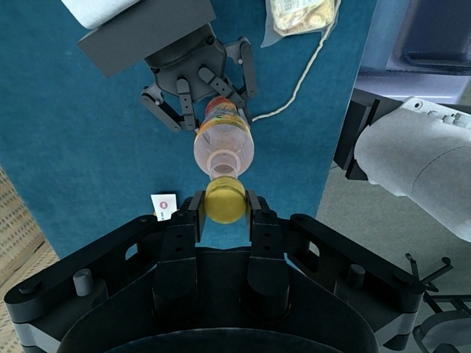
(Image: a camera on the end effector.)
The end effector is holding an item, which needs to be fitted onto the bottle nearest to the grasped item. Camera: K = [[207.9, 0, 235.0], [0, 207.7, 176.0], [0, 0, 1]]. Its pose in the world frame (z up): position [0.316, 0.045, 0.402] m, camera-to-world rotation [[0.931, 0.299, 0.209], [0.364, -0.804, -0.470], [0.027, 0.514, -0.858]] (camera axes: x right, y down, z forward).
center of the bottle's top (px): (223, 175)
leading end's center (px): (225, 193)
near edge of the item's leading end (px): (226, 175)
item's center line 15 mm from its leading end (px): (225, 202)
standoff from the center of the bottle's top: 24.8 mm
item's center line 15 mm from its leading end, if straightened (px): (225, 205)
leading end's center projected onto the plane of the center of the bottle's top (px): (225, 177)
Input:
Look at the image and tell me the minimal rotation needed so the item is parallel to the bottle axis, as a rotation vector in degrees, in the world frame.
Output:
[9, 3, 0]
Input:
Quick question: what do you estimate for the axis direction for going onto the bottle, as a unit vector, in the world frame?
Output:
[0.00, 0.00, -1.00]
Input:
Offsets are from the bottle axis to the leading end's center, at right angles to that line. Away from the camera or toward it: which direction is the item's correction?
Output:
Toward the camera.
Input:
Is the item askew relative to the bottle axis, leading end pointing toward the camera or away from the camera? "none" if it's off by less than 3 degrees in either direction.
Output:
away
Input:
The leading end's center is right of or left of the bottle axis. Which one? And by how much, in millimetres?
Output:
2.0 mm right
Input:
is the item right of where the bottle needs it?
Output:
yes
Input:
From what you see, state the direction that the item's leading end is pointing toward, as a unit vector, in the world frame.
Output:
[0.04, -0.16, -0.99]
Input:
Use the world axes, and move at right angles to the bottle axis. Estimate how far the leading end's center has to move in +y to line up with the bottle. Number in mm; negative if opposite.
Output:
1.1
